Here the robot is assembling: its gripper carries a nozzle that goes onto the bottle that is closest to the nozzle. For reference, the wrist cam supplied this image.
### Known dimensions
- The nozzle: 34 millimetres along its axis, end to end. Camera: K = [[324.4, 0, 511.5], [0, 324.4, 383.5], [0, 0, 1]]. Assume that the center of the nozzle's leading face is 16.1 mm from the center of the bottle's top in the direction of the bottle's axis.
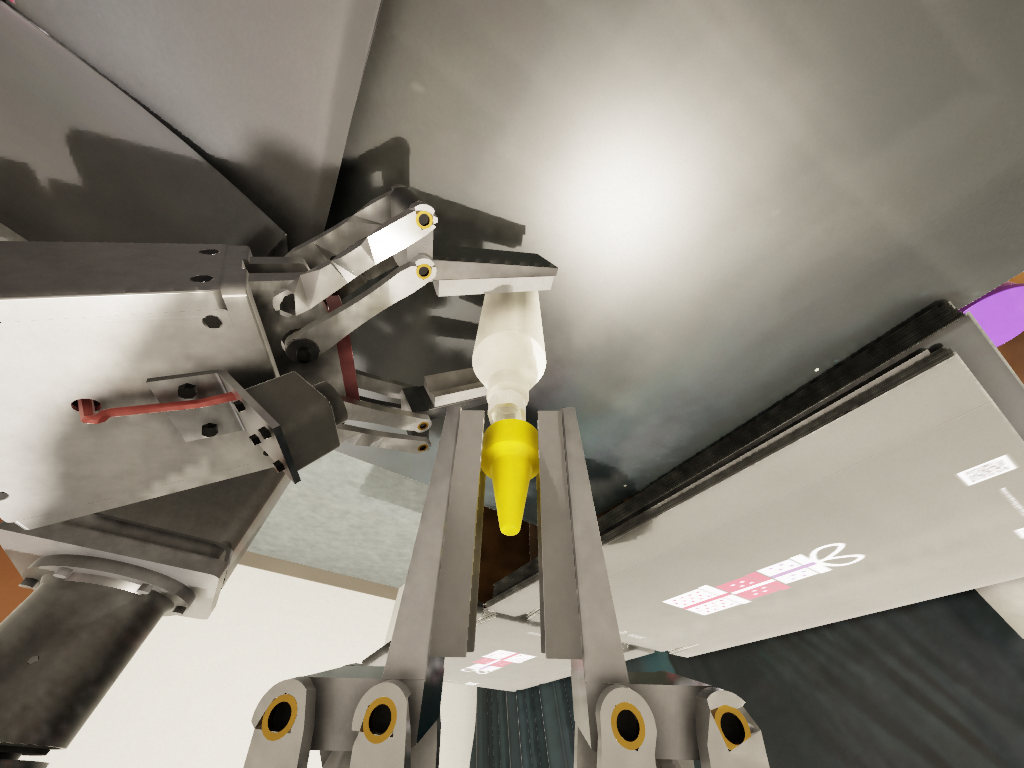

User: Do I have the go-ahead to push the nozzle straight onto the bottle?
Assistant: Not yet. Tilt the nozzle's rear end 4 degrees to the far side, pivoting on its leading end. Move the nozzle 2.0 mm left and 5.1 mm to the far side. Then guide it straight on.
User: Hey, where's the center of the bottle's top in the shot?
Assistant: [506, 417]
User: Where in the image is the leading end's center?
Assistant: [511, 439]
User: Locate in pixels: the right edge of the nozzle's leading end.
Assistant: [540, 440]
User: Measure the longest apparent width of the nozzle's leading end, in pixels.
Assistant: 58 px
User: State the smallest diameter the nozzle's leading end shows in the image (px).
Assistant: 42 px
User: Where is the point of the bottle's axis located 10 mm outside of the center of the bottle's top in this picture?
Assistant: [506, 436]
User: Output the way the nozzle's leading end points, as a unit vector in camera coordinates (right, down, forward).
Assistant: [0.01, -0.56, 0.83]
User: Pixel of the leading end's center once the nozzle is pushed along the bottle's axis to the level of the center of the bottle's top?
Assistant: [512, 407]
